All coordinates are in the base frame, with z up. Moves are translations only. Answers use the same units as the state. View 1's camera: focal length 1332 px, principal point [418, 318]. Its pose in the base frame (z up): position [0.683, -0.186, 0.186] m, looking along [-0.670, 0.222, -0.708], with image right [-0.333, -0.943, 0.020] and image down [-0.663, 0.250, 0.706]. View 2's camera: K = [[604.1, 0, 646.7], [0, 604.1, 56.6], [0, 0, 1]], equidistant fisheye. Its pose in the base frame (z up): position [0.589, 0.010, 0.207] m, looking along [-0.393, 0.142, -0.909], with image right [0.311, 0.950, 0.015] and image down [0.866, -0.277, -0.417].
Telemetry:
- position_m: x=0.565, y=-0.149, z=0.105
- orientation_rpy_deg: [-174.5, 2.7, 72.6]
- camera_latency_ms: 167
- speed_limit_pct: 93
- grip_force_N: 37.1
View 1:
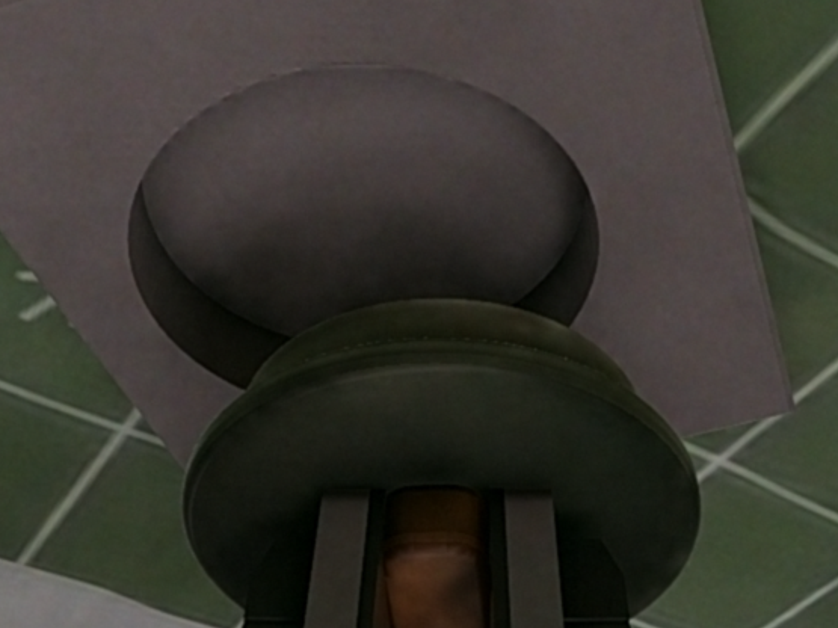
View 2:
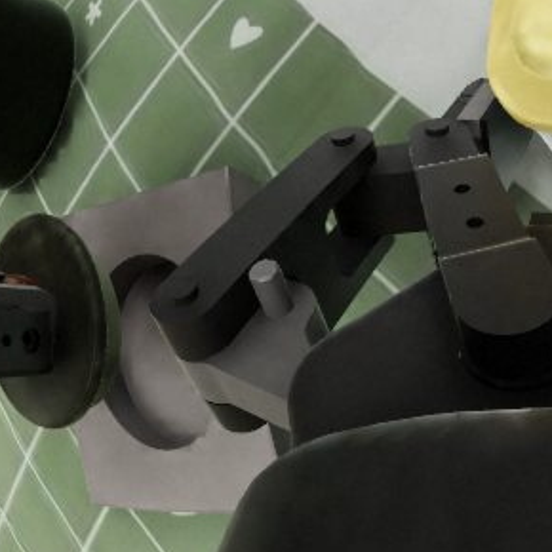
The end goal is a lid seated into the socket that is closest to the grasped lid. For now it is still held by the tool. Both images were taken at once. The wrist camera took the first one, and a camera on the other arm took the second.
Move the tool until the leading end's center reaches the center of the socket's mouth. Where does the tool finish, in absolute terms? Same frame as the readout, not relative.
x=0.572, y=-0.141, z=0.077

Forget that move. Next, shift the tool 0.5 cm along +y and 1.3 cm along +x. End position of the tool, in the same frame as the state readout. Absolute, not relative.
x=0.578, y=-0.144, z=0.105

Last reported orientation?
[-174.5, 2.7, 72.6]
